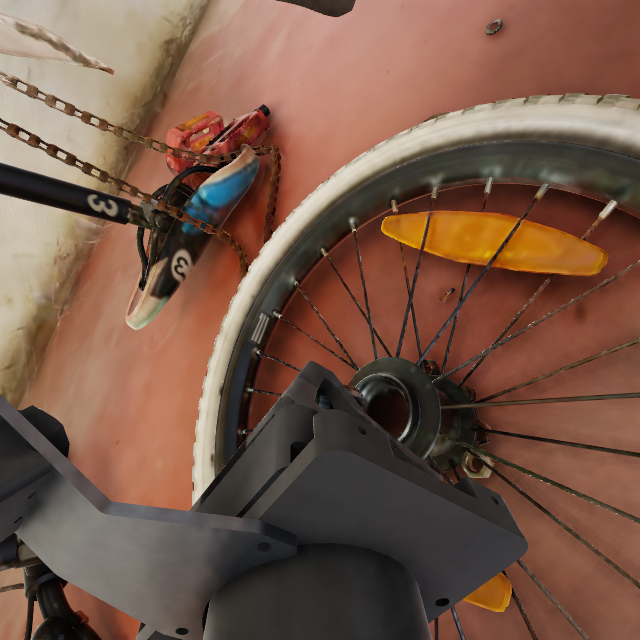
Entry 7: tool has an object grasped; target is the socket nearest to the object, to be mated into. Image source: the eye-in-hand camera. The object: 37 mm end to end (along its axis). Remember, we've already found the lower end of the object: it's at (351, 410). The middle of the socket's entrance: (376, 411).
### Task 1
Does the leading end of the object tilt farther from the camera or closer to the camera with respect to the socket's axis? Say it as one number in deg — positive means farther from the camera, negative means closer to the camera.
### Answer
-7
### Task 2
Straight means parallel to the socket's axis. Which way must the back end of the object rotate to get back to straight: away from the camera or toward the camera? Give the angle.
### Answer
Toward the camera, 7°
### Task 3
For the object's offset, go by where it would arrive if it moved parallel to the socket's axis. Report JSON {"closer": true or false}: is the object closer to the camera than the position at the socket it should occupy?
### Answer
{"closer": false}
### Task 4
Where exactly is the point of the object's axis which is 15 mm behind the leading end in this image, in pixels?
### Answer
(330, 406)
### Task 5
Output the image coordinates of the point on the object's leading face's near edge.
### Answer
(367, 413)
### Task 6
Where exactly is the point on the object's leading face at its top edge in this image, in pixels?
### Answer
(354, 388)
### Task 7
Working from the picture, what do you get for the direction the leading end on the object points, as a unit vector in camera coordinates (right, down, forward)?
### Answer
[0.73, 0.27, 0.63]
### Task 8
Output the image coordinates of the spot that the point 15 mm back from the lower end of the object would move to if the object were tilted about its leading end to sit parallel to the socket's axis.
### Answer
(333, 406)
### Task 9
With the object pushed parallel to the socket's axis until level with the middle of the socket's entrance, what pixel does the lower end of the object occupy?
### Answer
(354, 410)
